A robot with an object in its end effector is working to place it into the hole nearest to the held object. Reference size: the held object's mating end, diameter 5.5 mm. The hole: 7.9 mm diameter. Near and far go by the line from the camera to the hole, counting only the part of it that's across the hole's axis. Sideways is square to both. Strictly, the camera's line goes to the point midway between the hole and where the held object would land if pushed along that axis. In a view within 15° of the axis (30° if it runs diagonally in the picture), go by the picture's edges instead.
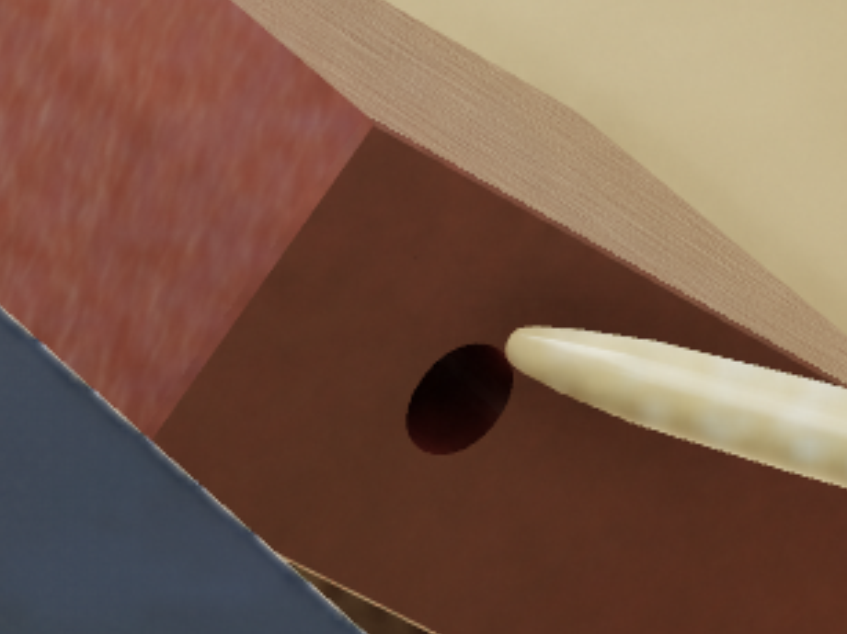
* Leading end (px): [518, 346]
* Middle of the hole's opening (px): [459, 399]
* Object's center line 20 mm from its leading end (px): [688, 395]
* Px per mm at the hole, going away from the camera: 10.7
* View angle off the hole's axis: 48°
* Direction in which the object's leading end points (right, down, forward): [-0.52, -0.14, 0.84]
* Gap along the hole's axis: 7.1 mm
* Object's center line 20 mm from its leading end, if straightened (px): [706, 509]
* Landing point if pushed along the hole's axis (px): [453, 290]
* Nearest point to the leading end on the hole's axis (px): [524, 455]

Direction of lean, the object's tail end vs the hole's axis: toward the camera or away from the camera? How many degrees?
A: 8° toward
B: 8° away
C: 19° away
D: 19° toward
D

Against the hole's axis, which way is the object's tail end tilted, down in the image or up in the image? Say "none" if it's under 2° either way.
Up

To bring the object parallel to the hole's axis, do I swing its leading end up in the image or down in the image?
Up

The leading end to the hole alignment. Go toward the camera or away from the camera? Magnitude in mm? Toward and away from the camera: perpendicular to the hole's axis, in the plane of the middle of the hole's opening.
7.0 mm away
